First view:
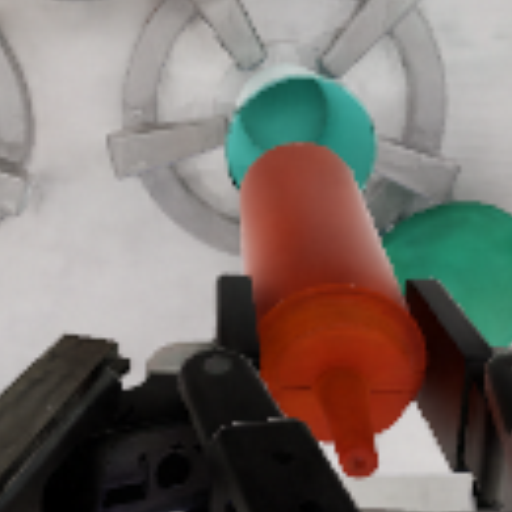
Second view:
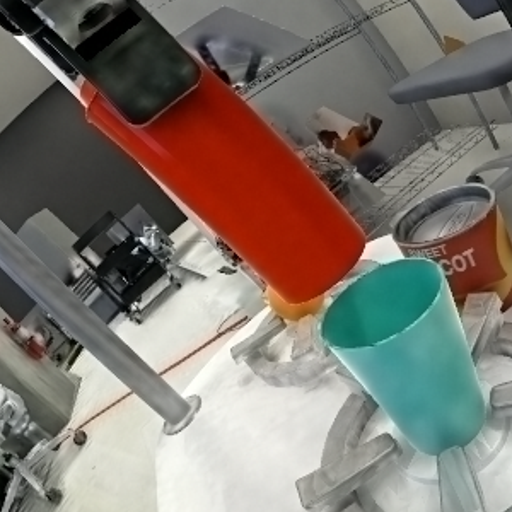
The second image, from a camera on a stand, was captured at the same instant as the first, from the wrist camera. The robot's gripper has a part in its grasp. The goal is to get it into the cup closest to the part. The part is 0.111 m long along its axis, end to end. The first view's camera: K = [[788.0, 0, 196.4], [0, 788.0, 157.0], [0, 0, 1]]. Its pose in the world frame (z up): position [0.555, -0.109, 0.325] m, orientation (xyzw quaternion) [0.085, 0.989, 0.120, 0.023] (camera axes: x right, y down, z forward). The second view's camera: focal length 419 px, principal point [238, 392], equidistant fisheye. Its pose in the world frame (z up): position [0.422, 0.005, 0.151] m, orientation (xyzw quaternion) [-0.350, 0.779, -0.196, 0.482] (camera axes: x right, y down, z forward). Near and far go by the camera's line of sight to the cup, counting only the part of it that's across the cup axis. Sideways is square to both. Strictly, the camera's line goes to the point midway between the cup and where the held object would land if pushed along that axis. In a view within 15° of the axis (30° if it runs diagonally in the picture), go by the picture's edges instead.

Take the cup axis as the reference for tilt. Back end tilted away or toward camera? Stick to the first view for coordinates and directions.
away
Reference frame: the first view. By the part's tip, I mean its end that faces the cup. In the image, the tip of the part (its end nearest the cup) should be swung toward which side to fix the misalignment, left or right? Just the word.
left
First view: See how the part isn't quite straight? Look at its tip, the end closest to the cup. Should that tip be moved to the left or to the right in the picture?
Left
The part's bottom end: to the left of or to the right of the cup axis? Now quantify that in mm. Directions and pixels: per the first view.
Left, 6 mm
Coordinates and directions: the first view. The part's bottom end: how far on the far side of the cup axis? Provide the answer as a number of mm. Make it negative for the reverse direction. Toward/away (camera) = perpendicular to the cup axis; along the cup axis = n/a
7
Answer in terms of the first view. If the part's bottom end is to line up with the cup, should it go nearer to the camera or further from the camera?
Nearer
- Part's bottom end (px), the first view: [297, 196]
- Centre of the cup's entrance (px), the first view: [300, 150]
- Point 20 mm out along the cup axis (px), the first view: [307, 166]
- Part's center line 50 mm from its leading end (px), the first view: [316, 278]
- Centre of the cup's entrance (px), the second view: [379, 299]
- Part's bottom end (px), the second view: [324, 266]
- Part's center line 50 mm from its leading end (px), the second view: [214, 152]
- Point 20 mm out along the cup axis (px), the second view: [350, 253]
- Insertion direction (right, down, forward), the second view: [0.61, 0.64, 0.46]
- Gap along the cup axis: 21 mm
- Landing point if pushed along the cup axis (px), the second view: [355, 313]
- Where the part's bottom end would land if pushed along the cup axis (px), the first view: [291, 178]
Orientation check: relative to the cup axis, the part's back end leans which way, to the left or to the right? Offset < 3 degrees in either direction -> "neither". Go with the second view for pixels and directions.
Left
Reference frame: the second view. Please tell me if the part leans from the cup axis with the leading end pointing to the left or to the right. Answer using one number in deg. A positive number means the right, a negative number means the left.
6
